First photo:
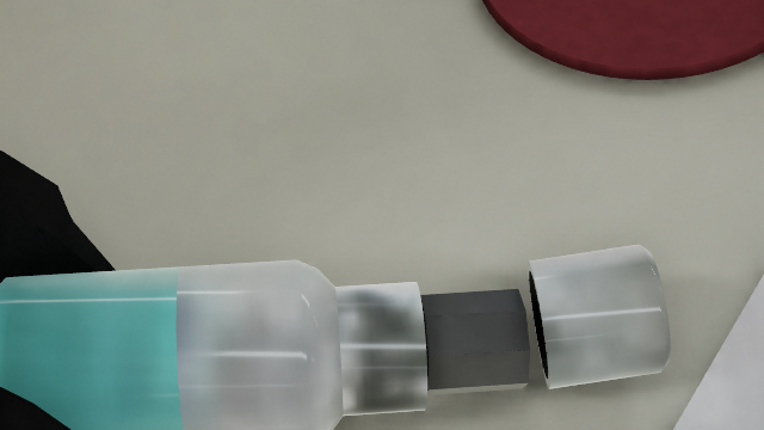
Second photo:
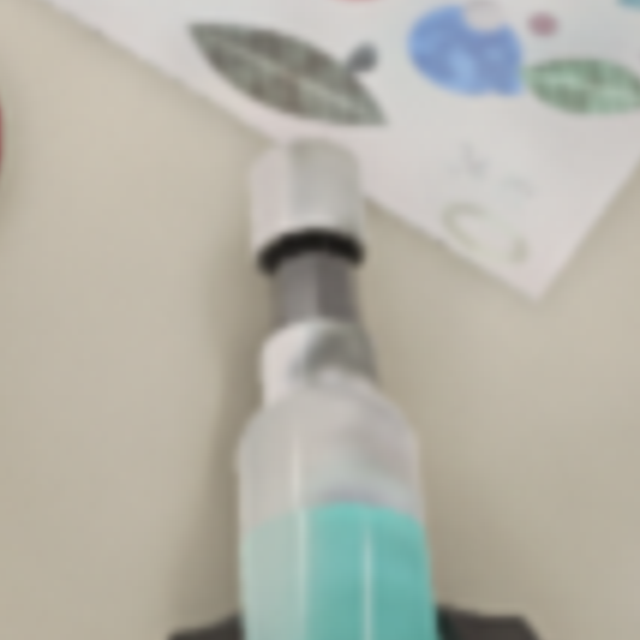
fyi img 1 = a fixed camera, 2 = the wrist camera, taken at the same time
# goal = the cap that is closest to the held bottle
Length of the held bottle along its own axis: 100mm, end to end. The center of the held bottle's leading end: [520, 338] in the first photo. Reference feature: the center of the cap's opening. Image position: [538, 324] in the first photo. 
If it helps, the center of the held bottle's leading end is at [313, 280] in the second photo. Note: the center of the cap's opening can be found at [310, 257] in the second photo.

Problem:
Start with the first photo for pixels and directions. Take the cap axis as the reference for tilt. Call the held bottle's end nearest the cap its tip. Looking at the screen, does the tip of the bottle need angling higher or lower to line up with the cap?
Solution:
Higher

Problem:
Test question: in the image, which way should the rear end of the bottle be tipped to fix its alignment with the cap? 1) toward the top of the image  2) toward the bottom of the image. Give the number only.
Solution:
2
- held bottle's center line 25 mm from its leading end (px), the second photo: [320, 374]
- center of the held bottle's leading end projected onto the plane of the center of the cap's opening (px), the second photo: [312, 265]
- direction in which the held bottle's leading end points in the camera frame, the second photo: [-0.02, -0.90, 0.44]

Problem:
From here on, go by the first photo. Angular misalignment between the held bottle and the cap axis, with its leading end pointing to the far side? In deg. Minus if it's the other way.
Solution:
7
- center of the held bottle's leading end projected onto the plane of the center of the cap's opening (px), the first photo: [539, 336]
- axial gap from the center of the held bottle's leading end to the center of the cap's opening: 3.8 mm

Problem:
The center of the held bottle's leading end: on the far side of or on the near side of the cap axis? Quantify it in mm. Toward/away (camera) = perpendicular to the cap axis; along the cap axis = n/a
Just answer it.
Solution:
2.6 mm to the far side
